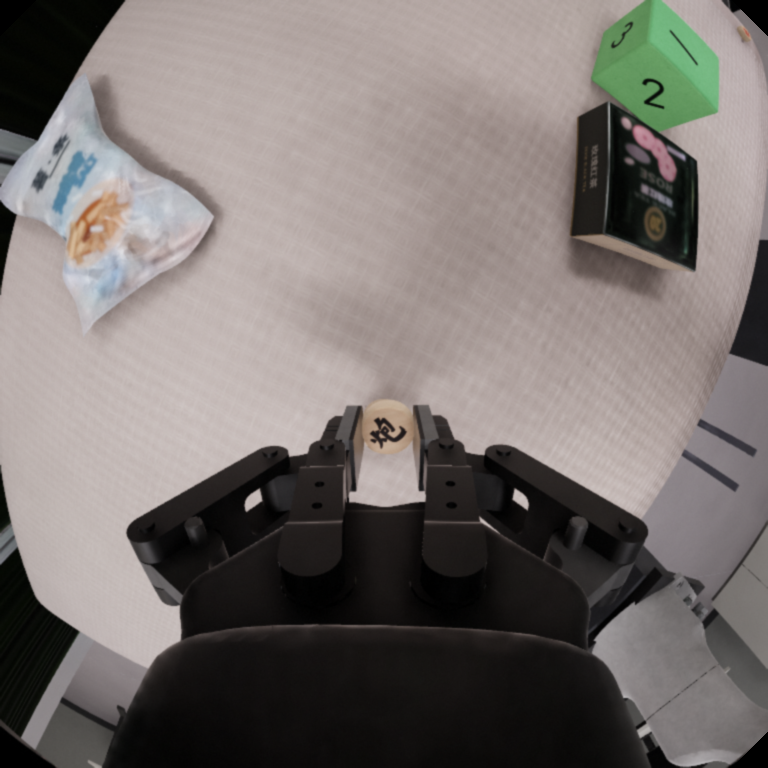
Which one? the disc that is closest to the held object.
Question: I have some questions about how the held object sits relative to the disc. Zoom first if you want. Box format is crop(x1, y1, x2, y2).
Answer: crop(300, 300, 470, 470)
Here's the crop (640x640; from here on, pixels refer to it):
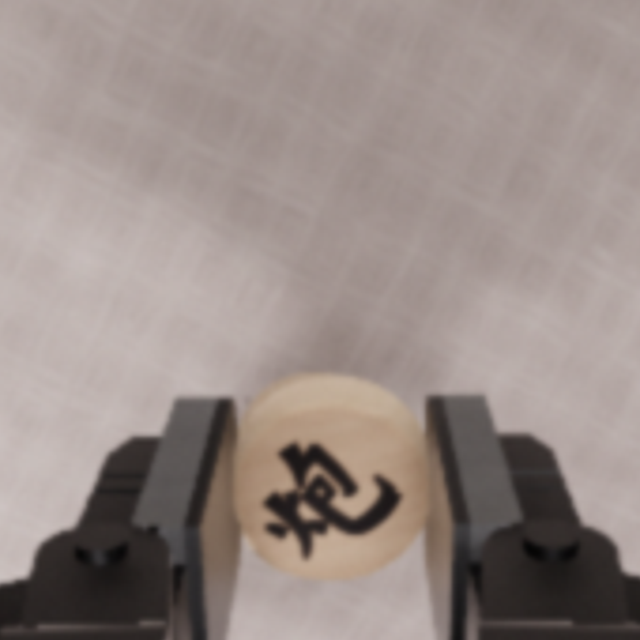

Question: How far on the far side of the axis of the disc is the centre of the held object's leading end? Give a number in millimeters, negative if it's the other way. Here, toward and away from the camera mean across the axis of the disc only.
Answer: -12.9

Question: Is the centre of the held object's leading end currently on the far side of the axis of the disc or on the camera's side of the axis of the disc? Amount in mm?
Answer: Camera's side, 12.9 mm

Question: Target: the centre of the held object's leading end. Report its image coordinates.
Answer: [332, 460]

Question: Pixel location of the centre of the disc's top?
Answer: [321, 508]

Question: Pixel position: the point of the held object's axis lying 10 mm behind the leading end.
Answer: [332, 494]

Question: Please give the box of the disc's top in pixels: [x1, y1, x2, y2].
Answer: [237, 430, 405, 582]

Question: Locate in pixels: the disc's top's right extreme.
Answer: [404, 489]

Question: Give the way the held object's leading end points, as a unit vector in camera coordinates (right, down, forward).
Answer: [0.02, -0.30, 0.95]

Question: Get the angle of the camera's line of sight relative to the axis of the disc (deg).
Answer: 25°

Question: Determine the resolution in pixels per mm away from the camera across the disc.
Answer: 6.6

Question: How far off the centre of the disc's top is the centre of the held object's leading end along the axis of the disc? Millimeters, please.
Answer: 14.5 mm

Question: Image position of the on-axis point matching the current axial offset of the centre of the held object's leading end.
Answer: [331, 555]

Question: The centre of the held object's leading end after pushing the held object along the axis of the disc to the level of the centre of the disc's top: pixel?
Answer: [322, 418]
